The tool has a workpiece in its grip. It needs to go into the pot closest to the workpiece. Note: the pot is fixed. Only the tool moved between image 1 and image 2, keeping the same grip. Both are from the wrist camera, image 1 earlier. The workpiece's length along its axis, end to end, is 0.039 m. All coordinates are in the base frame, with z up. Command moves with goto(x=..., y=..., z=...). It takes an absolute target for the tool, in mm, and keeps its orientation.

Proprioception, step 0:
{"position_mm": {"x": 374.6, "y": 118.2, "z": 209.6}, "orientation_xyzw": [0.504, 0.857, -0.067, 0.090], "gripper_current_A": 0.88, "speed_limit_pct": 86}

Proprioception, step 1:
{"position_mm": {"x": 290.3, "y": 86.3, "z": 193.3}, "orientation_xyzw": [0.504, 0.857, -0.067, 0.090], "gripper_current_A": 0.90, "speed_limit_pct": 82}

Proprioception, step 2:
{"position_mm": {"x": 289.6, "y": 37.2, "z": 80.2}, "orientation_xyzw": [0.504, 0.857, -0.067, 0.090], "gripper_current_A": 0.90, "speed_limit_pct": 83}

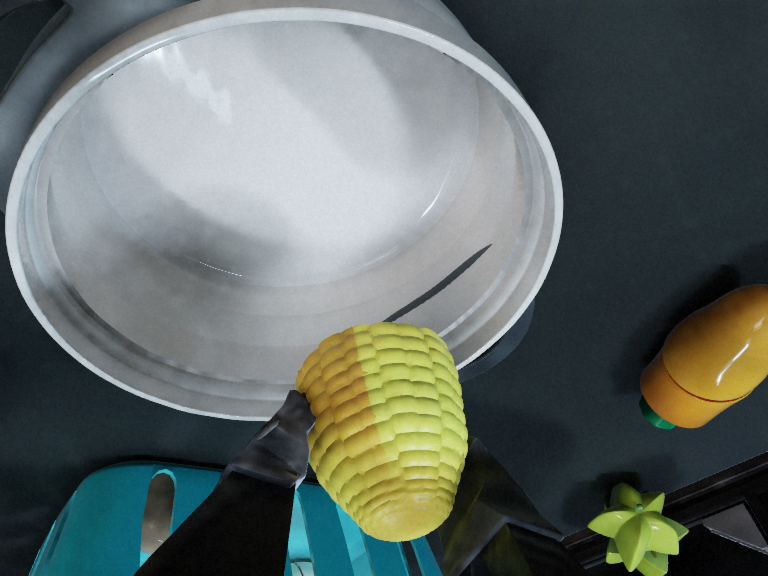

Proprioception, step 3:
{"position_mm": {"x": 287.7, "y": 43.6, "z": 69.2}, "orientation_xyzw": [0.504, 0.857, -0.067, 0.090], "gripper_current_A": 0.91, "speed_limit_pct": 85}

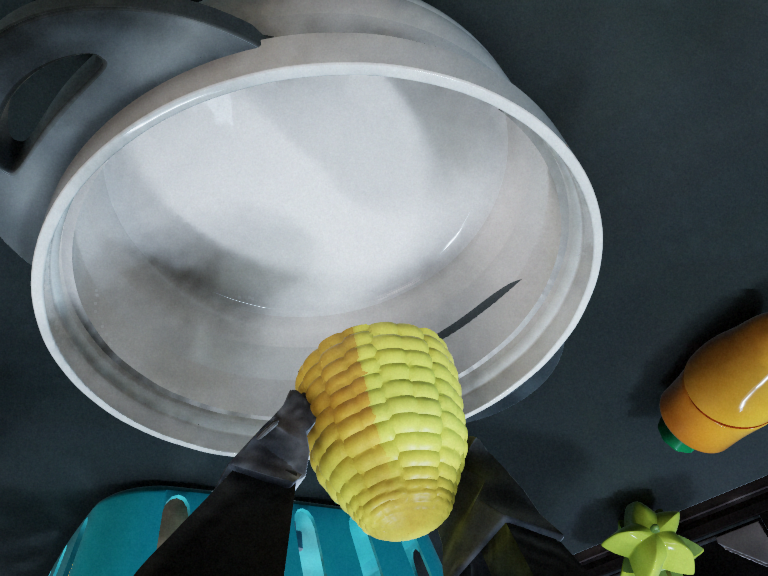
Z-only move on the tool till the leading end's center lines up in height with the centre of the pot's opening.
goto(x=287.7, y=43.6, z=67.4)
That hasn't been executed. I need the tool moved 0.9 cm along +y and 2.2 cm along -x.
goto(x=265.7, y=52.6, z=69.2)
